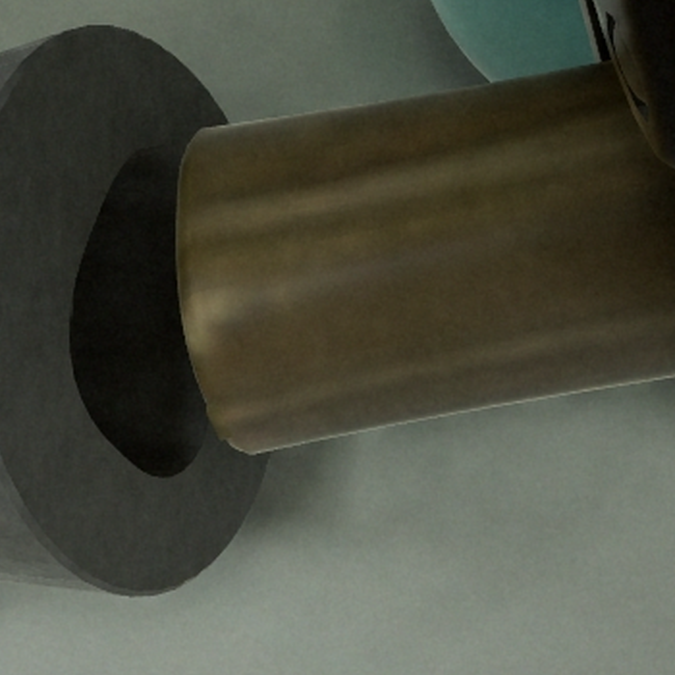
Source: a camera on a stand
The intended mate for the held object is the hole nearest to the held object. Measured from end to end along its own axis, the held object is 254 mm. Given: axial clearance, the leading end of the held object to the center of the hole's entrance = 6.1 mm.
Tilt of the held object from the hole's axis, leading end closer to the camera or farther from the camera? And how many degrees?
Closer, 18 degrees
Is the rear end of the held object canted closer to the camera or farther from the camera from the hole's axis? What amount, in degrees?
Farther, 18 degrees
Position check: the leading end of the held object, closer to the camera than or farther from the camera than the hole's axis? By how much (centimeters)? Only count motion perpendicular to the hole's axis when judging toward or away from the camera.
Closer, 0.12 cm
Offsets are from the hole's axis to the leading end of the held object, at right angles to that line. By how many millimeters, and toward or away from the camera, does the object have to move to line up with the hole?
1.2 mm away from the camera.
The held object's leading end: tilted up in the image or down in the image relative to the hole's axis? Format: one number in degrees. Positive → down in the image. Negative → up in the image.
4
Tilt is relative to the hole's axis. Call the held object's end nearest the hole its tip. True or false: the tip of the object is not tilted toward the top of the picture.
True
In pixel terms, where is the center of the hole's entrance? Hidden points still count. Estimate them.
(167, 308)
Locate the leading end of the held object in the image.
(209, 290)
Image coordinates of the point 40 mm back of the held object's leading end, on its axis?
(625, 214)
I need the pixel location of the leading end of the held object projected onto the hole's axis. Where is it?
(216, 303)
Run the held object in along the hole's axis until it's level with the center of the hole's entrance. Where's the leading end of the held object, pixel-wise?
(160, 296)
